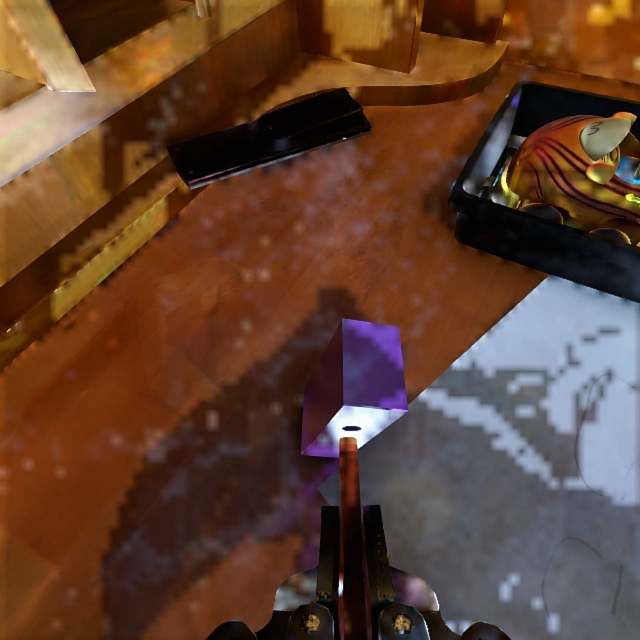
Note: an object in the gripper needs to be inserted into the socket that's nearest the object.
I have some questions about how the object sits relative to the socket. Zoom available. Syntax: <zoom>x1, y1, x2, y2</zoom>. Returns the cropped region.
<zoom>280, 410, 390, 520</zoom>
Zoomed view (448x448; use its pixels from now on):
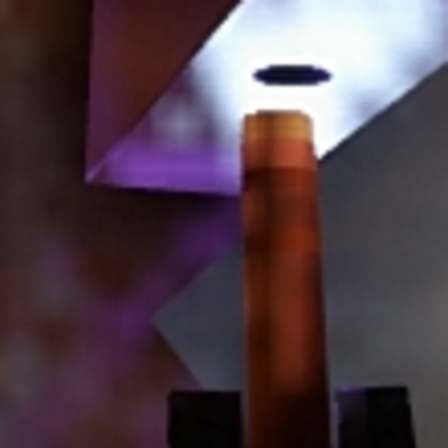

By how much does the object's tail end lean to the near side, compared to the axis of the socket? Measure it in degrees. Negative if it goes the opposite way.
-1

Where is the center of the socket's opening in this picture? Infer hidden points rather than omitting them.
(291, 76)

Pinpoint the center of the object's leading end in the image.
(277, 116)

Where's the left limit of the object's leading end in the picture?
(241, 117)

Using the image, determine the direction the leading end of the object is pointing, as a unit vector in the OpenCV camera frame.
[0.00, -0.85, 0.53]

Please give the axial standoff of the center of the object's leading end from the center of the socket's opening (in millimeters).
4.5 mm

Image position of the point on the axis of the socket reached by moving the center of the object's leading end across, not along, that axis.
(293, 118)

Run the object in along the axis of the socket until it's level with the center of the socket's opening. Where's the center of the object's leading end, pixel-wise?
(276, 74)

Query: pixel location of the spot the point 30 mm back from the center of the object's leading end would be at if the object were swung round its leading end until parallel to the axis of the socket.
(283, 435)
